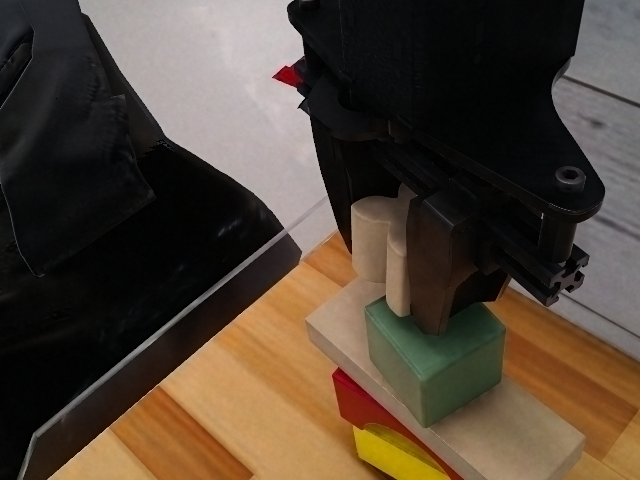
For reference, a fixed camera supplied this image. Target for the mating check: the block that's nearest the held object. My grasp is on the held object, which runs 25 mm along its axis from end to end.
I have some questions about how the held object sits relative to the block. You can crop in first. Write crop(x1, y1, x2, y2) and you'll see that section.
crop(230, 150, 520, 440)
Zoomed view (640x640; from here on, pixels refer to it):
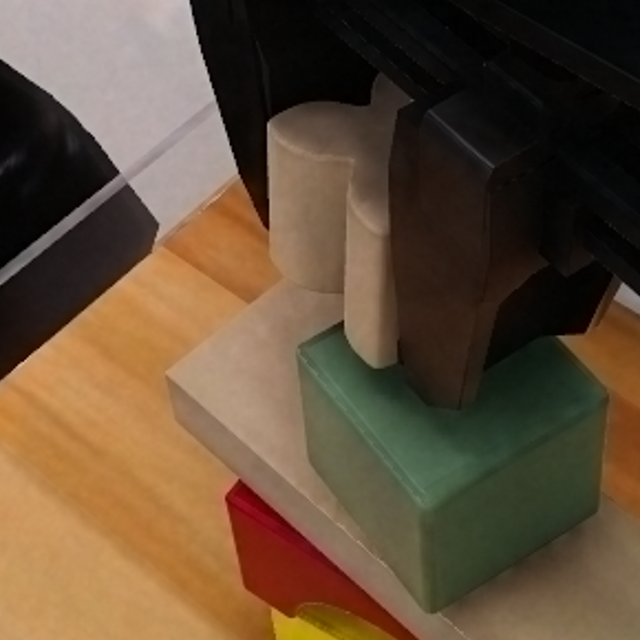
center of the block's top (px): (448, 364)
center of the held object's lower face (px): (395, 277)
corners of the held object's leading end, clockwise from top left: (264, 259), (415, 186), (531, 296), (372, 380)
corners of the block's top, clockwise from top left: (290, 342), (472, 242), (614, 387), (421, 503)
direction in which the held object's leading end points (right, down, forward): [0.05, 0.71, 0.70]
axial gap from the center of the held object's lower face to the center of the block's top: 3.0 mm
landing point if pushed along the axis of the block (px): (396, 292)
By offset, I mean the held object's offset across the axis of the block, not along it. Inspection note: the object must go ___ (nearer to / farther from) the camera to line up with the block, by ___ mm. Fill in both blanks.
Nearer to, 11.7 mm
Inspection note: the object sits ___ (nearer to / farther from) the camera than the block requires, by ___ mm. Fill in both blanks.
Farther from, 11.7 mm
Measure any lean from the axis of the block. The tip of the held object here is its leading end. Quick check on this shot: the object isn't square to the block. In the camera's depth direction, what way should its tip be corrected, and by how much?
Away from the camera, 4°
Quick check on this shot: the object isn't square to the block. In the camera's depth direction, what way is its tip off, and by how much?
Toward the camera, 4°
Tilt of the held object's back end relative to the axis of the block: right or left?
right
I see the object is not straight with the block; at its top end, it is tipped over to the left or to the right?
It is tipped to the right.
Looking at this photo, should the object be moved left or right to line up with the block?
It should be moved right.
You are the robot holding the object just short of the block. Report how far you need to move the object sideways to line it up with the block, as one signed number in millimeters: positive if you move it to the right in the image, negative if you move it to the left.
+6.5 mm
